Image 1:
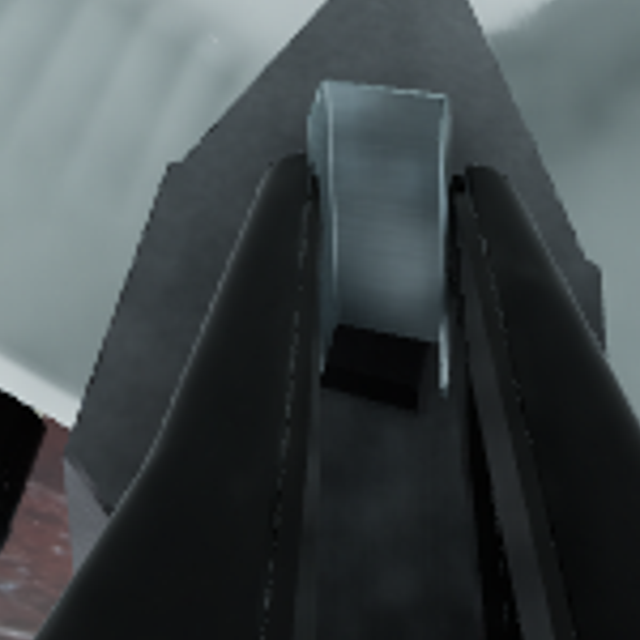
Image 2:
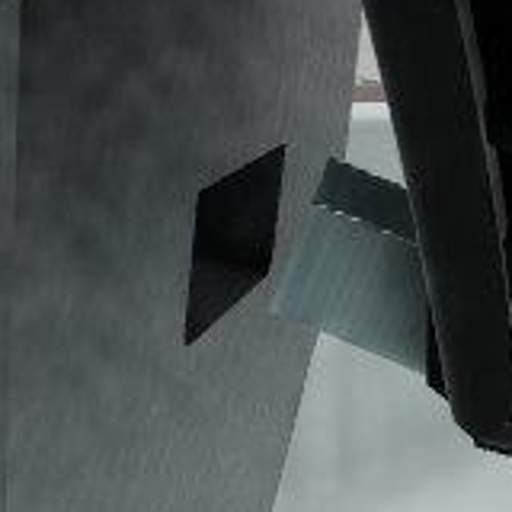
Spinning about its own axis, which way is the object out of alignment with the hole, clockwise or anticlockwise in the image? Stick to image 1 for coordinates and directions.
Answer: It's out clockwise.
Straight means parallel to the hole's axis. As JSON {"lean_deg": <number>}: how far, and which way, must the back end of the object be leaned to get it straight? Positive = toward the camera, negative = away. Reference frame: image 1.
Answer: {"lean_deg": 13}
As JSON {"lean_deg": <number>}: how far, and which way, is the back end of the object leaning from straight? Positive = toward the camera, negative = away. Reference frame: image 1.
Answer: {"lean_deg": -13}
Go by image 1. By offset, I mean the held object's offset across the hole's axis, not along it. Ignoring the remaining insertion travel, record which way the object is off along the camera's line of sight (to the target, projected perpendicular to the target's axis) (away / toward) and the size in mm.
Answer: Toward, 2.0 mm
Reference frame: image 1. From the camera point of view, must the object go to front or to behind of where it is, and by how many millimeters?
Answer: To behind, 2.0 mm
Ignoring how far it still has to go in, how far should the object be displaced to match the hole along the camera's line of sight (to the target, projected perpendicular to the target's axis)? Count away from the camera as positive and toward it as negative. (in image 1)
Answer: +2.0 mm
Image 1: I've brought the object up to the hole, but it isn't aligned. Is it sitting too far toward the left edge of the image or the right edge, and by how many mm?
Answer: The right edge, 3.0 mm
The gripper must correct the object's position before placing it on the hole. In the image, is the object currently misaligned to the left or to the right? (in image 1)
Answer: To the right
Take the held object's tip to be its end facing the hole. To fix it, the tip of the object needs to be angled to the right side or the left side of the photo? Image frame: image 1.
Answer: It needs to be angled to the left side.
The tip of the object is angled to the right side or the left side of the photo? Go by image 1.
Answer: It is angled to the right side.
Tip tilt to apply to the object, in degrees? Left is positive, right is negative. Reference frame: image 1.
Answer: +10°
